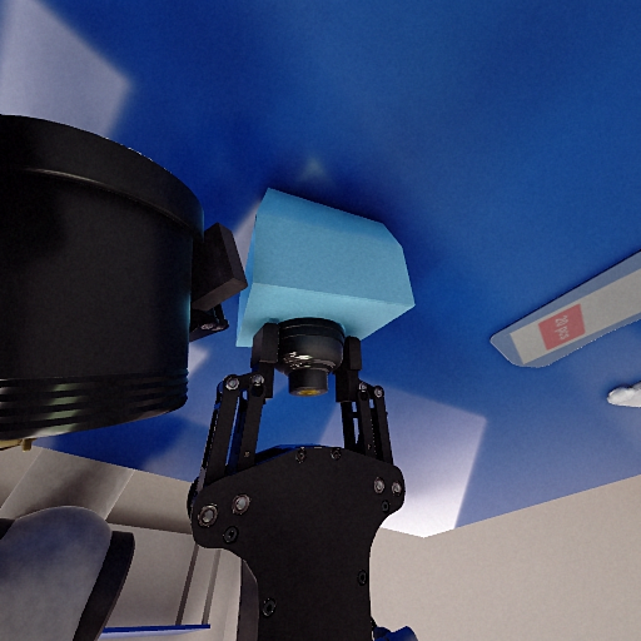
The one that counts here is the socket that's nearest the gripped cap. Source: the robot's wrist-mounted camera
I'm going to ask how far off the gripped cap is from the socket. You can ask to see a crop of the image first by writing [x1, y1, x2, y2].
[210, 250, 380, 420]
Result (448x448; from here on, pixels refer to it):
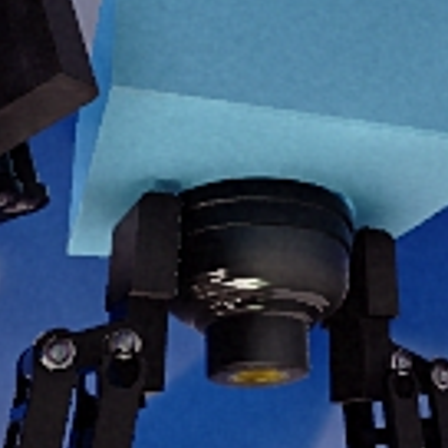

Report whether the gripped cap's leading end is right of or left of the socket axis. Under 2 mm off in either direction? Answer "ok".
ok

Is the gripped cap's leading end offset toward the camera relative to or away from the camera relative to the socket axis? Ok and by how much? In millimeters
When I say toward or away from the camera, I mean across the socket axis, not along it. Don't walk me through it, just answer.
toward, 2.8 mm

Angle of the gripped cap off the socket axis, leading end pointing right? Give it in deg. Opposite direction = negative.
0

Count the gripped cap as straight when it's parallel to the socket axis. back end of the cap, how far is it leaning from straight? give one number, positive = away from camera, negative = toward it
-5°

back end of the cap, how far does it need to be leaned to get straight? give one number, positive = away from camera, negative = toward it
+5°

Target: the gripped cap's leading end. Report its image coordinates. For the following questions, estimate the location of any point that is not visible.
[252, 223]

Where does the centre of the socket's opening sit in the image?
[252, 220]

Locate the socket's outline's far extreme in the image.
[253, 251]

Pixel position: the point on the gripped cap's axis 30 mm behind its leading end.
[258, 370]

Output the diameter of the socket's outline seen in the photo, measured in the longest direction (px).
206 px

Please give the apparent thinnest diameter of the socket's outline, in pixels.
73 px

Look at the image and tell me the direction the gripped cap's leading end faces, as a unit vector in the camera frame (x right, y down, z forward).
[-0.06, -0.88, 0.46]

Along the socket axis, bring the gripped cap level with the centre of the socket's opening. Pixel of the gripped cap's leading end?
[252, 215]

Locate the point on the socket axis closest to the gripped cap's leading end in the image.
[252, 227]
